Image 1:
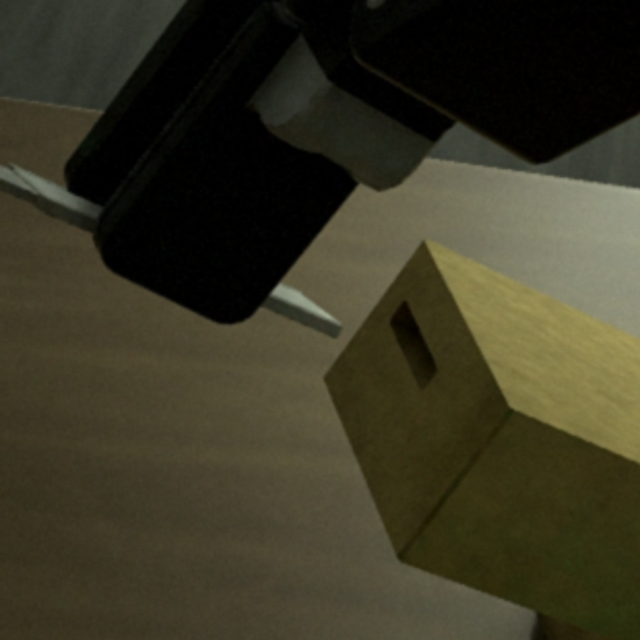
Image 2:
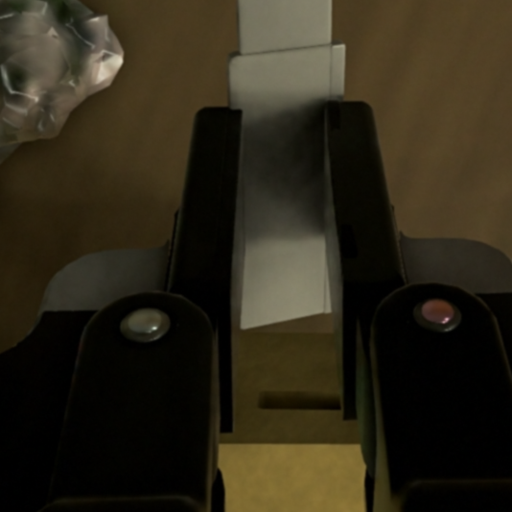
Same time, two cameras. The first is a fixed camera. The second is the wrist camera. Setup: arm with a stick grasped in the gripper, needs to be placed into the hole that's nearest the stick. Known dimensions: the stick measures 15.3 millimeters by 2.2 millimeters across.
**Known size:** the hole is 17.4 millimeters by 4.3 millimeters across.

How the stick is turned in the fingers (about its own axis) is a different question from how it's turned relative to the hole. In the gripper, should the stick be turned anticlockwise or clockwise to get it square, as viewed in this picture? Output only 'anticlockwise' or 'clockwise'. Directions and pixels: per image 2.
clockwise

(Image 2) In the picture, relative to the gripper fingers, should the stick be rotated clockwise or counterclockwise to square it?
It should be rotated clockwise.

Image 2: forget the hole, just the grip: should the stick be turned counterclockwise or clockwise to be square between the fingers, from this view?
clockwise

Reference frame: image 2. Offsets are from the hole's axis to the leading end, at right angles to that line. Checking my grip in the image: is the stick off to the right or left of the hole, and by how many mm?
Left, 4.3 mm

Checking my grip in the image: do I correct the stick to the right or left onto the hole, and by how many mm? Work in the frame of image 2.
Right, 4.3 mm

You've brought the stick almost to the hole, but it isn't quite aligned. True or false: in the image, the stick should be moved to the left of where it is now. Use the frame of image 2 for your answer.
False

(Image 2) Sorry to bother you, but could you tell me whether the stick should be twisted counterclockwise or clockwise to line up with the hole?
Clockwise
